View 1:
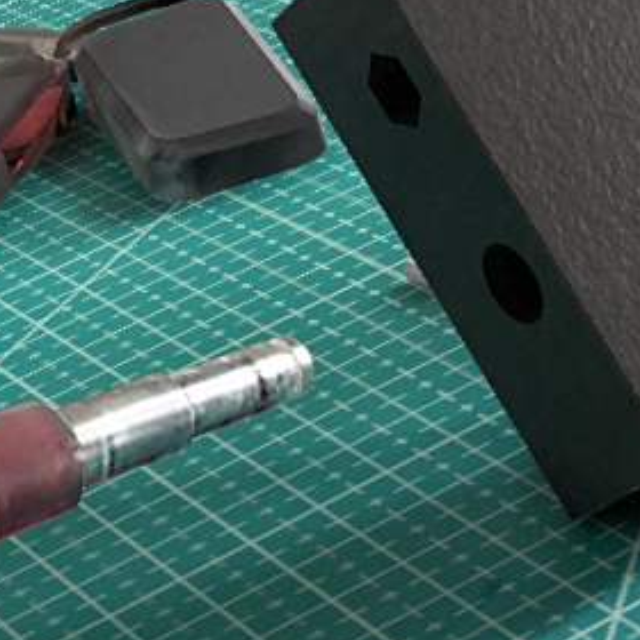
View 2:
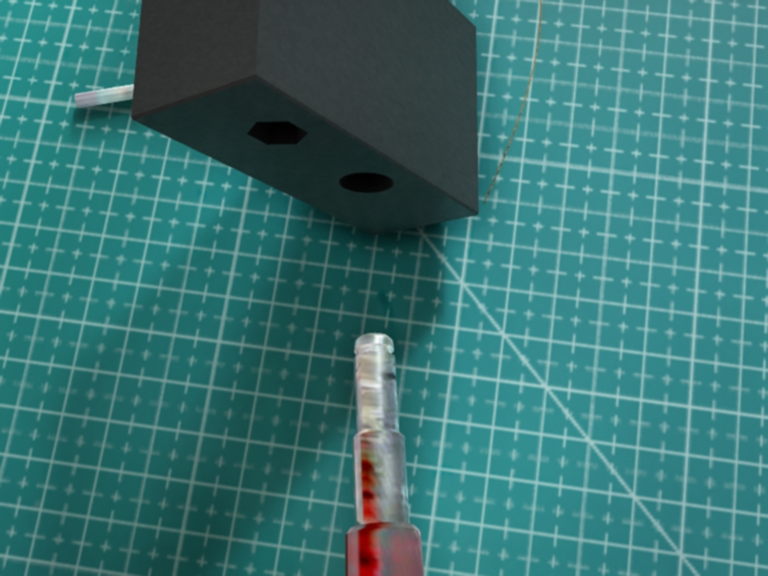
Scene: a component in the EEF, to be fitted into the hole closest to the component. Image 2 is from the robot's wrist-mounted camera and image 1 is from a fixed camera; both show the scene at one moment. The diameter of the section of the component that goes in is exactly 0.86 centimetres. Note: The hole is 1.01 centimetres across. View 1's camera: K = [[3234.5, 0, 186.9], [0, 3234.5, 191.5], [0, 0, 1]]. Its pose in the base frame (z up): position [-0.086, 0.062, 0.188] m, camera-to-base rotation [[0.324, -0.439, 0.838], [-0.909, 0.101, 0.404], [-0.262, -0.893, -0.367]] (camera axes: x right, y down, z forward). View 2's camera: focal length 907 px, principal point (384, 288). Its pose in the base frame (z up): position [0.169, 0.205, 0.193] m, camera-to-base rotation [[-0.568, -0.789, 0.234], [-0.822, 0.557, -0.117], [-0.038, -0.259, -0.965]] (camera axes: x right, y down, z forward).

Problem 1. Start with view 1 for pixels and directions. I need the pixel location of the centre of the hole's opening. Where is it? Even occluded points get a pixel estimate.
(512, 283)
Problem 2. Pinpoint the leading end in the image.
(298, 363)
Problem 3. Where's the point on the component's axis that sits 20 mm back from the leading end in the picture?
(150, 418)
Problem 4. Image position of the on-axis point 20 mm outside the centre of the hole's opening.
(376, 362)
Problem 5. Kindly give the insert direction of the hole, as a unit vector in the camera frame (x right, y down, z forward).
[0.79, -0.42, 0.45]
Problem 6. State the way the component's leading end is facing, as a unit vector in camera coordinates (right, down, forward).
[0.79, -0.26, 0.56]
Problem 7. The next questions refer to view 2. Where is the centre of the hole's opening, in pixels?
(366, 182)
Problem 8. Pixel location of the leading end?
(373, 338)
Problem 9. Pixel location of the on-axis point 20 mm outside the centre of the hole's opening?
(364, 286)
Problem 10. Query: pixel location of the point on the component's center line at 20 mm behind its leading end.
(378, 453)
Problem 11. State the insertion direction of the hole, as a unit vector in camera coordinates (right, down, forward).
[0.01, -0.97, 0.26]
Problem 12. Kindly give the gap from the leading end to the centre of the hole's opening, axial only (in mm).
30.8 mm
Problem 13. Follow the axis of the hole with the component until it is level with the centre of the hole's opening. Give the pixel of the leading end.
(376, 170)
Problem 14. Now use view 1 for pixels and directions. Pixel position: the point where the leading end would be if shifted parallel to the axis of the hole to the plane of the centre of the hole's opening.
(513, 241)
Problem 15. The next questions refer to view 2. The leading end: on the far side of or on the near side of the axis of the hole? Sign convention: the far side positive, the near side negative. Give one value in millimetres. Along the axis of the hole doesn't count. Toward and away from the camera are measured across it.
-5.9
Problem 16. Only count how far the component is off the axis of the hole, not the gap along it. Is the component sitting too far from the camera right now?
No
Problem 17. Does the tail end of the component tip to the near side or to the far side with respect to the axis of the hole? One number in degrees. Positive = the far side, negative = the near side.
-11
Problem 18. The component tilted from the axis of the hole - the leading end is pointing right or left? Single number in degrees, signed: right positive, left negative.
-3
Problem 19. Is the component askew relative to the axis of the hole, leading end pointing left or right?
left
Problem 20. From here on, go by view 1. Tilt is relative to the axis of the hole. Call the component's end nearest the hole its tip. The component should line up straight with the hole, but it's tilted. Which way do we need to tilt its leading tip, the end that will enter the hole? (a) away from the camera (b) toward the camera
b
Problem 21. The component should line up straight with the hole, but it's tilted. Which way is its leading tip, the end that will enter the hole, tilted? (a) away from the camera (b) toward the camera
a
